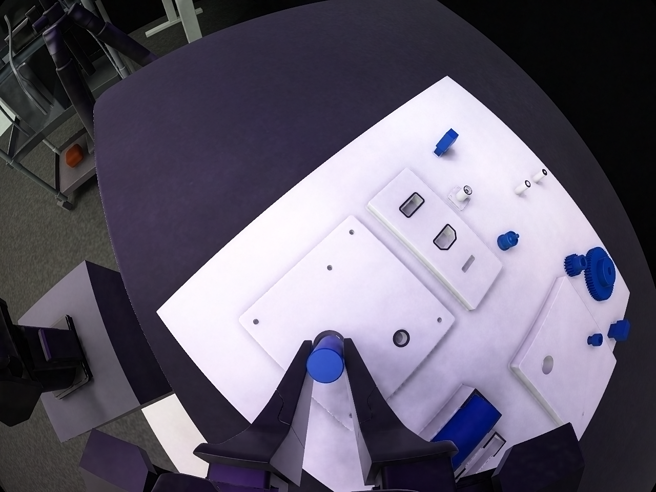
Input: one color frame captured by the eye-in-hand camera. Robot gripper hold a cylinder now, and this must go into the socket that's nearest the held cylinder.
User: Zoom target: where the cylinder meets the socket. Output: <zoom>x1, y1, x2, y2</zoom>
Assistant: <zoom>280, 310, 380, 410</zoom>
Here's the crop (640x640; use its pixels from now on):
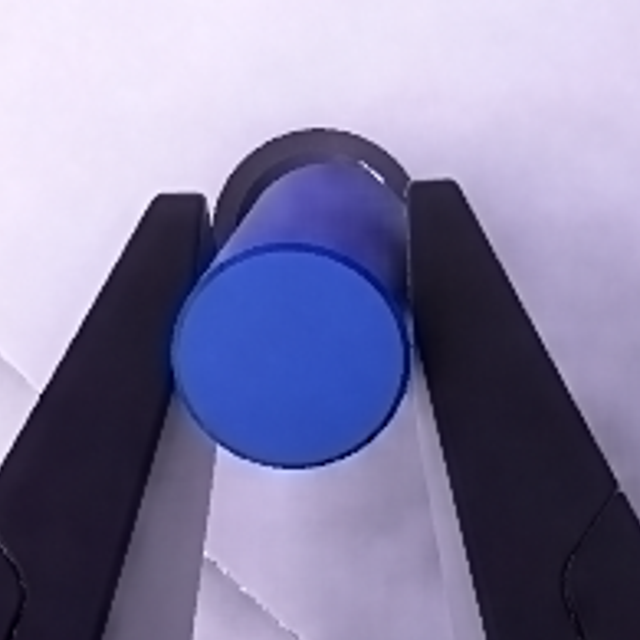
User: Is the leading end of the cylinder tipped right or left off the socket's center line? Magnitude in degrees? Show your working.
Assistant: Leading end at x=329, y=246
30 mm back along its center line: x=308, y=306
If it were straight, that would be at x=362, y=280
The difference has a component of 53.0 px left
At about 12.89 px/mm, that's 53.0 / 12.89 = 4.1 mm
Its rear end leans asin(4.1 / 30) = 8° that way, so its leading end points right
=> Right, 8 degrees
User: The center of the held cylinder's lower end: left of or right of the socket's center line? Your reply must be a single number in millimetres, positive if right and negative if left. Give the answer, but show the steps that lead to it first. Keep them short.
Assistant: Leading end at x=329, y=246, socket at x=319, y=233
Gap along the axis ≈ 15.5 mm
Pushed straight in, it lands at x=316, y=233
Its miss has a component of 2.6 px left
Scale that way ≈ 9.76 px/mm
Offset = 2.6 / 9.76 = 0.3 mm
=> -0.3
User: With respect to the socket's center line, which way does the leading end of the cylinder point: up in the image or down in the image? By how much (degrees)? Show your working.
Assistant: Leading end at x=329, y=246
30 mm back along its center line: x=308, y=306
If it were straight, that would be at x=362, y=280
The difference has a component of 25.2 px down in the image
At about 12.52 px/mm, that's 25.2 / 12.52 = 2.0 mm
Its rear end leans asin(2.0 / 30) = 4° that way, so its leading end points up in the image
=> Up, 4 degrees
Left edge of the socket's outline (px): x=234, y=233
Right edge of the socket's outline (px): x=403, y=232
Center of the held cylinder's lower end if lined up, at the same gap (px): x=332, y=247
